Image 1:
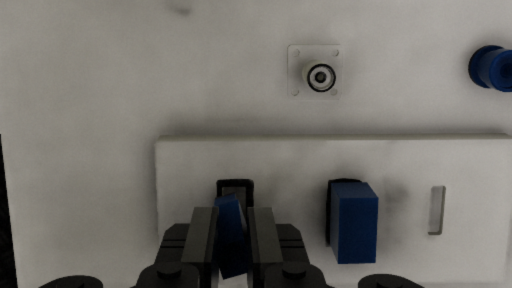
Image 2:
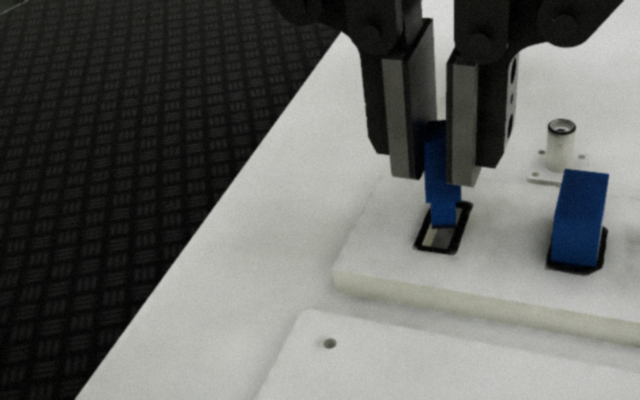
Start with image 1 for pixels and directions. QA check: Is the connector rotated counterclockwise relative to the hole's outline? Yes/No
Yes
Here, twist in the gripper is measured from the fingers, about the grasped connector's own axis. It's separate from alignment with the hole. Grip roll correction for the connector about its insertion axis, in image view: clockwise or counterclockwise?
clockwise
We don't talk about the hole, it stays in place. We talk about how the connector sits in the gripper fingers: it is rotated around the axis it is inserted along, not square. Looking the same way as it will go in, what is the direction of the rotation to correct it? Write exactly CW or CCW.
CW
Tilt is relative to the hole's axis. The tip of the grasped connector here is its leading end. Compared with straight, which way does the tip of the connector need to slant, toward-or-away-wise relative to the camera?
Away from the camera
